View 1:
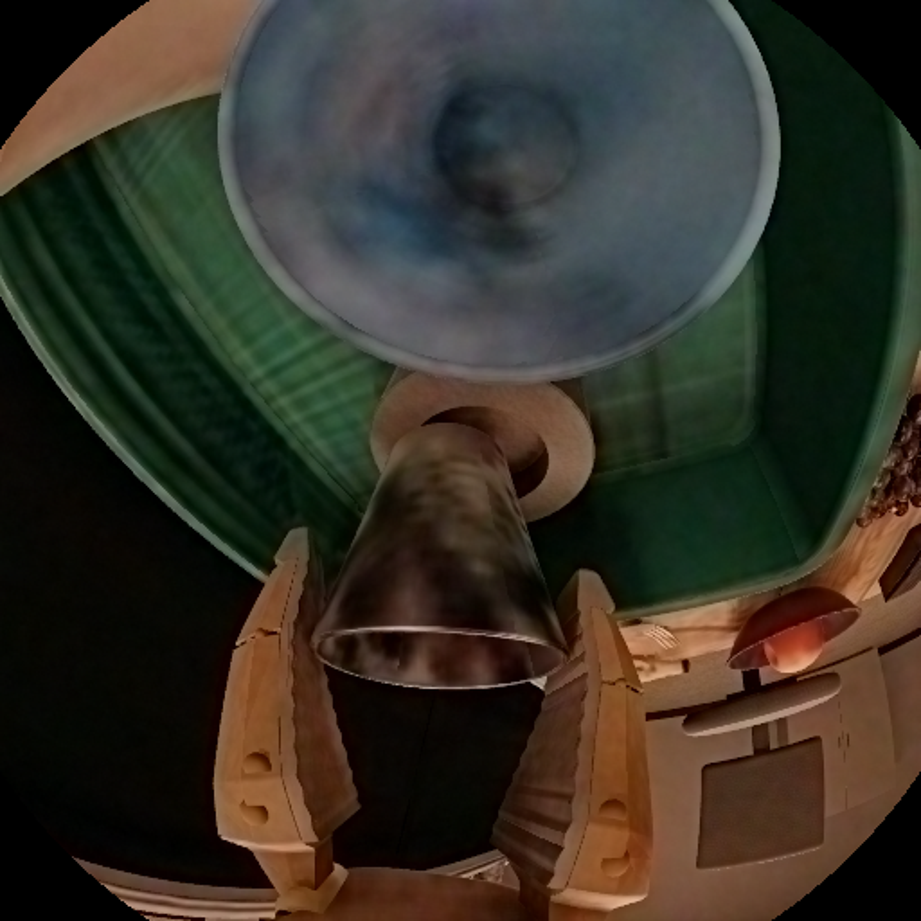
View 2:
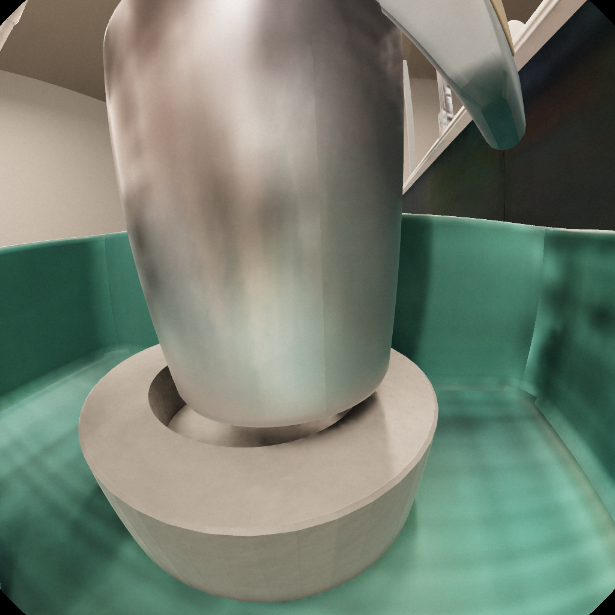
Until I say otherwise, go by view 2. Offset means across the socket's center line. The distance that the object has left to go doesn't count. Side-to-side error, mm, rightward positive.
7 mm
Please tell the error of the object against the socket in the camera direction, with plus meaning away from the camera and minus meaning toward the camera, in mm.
-10 mm
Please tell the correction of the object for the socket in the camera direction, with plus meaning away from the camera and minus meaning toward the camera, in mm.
+10 mm
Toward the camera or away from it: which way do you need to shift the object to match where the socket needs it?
Away
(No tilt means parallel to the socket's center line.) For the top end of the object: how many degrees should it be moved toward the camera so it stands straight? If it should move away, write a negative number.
+6°
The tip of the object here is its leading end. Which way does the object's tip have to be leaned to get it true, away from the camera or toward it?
Away
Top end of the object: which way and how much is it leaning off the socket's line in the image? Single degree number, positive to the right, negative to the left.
-4°
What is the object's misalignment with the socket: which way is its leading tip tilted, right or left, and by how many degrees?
Right, 4 degrees
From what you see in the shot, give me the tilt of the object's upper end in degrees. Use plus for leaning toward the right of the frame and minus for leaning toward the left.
-4°
